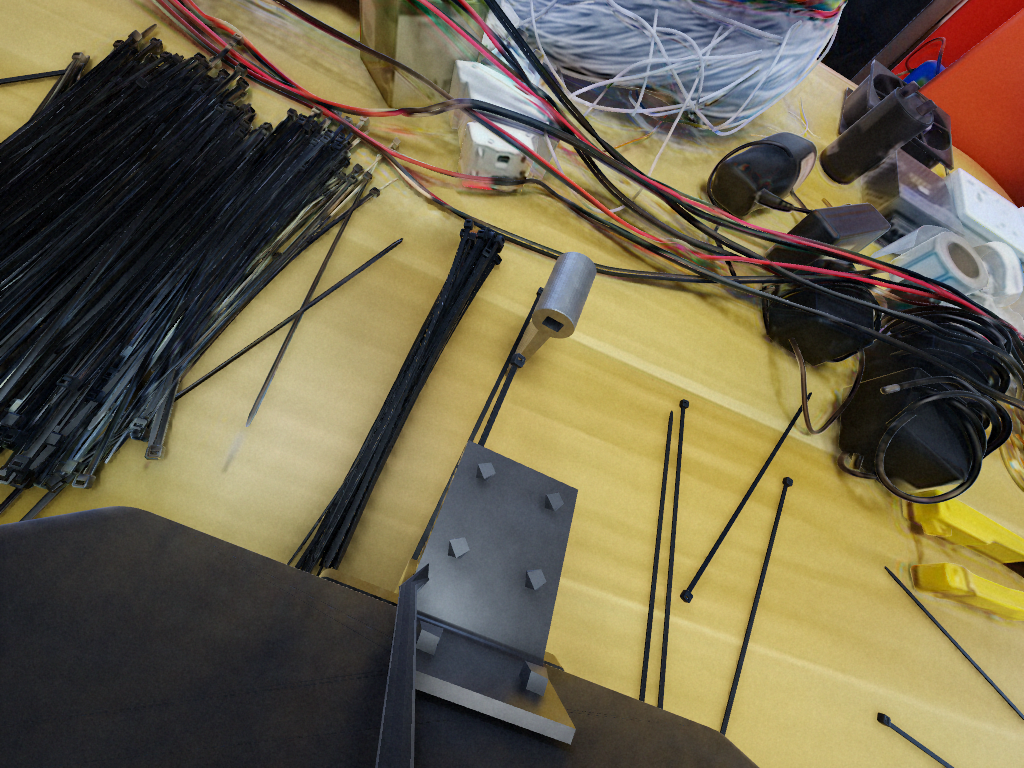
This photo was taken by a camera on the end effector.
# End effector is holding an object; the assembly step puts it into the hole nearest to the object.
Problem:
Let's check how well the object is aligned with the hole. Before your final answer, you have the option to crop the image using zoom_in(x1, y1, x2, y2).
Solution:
zoom_in(460, 290, 580, 410)
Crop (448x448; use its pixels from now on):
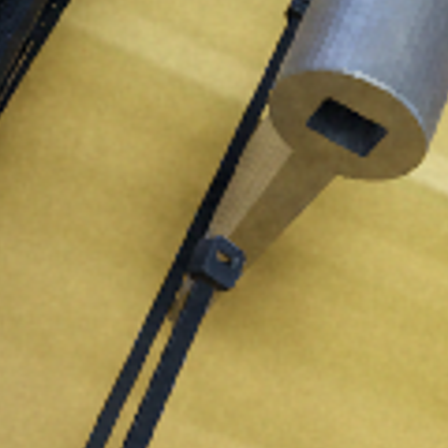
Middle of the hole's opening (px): (346,128)
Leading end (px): (224,244)
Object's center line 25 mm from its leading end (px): (144,432)
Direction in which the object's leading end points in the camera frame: [0.37, -0.87, 0.32]
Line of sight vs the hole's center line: 54°
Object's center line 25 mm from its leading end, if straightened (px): (146,422)
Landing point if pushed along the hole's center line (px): (282,113)

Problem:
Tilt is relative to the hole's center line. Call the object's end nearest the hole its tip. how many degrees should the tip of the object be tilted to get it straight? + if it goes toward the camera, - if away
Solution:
-8°

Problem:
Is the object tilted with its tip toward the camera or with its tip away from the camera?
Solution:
It's tilted 8° with its tip toward the camera.

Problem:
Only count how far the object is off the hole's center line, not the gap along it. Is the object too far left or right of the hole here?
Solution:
left

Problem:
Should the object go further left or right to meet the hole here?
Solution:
right

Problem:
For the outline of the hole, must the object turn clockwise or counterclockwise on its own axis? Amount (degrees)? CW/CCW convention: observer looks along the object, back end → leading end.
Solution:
Hard to tell from this view: probably between 3° clockwise and 32° counterclockwise. I'd look again from closer, or from another side.

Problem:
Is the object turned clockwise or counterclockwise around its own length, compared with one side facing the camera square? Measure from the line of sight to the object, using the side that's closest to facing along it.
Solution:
Clockwise

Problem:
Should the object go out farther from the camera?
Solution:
No

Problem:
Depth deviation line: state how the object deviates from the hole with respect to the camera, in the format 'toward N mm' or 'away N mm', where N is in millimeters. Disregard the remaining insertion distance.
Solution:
away 2.5 mm
